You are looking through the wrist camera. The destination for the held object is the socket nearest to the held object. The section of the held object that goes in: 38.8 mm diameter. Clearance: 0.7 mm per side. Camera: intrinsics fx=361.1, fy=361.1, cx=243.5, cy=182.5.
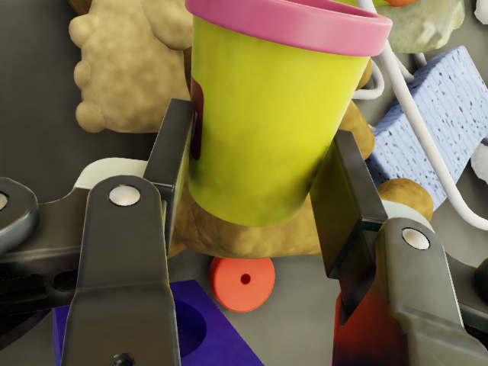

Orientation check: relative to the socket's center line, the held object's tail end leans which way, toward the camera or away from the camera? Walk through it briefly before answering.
If it were straight, the held object would be seen about 77° from end-on
It's seen about 58° from end-on
Its tail end leans 77 - 58 = 19° toward the camera, so its leading end points away from the camera
So: toward
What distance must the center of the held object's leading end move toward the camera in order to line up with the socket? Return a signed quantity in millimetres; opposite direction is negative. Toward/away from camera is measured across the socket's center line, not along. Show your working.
Leading end at [245, 190], socket at [151, 325]
Gap along the axis ≈ 55.6 mm
Pushed straight in, it lands at [221, 341]
Its miss has a component of 10.1 px toward the camera
Scale that way ≈ 1.76 px/mm
Offset = 10.1 / 1.76 = 5.7 mm
So: -5.7
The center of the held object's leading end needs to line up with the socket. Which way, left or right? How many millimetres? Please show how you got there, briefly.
Leading end at [245, 190], socket at [151, 325]
Gap along the axis ≈ 55.6 mm
Pushed straight in, it lands at [221, 341]
Its miss has a component of 71.9 px right
Scale that way ≈ 2.81 px/mm
Offset = 71.9 / 2.81 = 25.6 mm
So: left, 25.6 mm
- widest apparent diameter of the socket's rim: 115 px
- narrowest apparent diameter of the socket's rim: 68 px
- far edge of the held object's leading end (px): [245, 163]
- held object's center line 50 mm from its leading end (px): [285, 27]
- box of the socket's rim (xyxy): [91, 295, 206, 364]
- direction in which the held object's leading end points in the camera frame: [-0.20, 0.83, 0.52]
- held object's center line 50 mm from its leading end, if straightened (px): [271, 27]
